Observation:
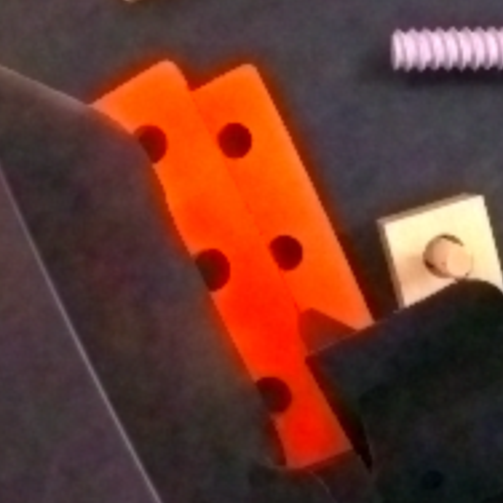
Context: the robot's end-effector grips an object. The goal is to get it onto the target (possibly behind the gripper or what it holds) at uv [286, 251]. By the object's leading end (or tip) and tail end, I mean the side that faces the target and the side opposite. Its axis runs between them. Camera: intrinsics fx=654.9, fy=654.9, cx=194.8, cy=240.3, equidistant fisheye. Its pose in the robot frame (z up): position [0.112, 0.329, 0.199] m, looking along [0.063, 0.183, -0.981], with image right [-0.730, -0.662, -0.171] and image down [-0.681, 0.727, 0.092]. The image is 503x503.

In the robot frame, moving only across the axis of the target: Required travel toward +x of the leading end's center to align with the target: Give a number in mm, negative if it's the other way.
-10.9
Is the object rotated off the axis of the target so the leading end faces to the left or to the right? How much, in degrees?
4° right
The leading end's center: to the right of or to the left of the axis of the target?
Left
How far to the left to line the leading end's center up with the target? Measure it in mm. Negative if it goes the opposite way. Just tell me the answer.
-17.5
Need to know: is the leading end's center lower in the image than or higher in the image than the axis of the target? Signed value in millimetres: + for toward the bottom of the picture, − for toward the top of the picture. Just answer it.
3.0
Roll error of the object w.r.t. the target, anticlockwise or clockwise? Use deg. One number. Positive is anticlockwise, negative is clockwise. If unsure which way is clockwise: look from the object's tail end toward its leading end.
2
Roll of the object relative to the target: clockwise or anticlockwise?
Anticlockwise
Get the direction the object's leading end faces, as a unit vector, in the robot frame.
[-0.13, 0.02, -0.99]
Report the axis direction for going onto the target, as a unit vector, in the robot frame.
[0.00, 0.00, -1.00]
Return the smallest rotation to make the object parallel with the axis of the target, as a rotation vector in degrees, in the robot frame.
[-1, -7, 0]
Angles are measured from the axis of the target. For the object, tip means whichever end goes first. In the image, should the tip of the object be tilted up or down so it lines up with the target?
up
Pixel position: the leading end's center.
(216, 272)
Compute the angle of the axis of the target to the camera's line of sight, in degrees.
6
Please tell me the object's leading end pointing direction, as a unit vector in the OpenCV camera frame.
[0.25, 0.01, 0.97]
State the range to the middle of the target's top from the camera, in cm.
19.4 cm
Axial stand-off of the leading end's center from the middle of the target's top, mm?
Unclear from nearly end-on: about 9 to 29 mm. A side view would help.
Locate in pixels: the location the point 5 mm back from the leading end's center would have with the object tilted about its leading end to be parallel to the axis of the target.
(213, 274)
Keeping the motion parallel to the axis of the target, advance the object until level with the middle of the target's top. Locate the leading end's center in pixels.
(227, 260)
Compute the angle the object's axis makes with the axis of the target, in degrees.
7
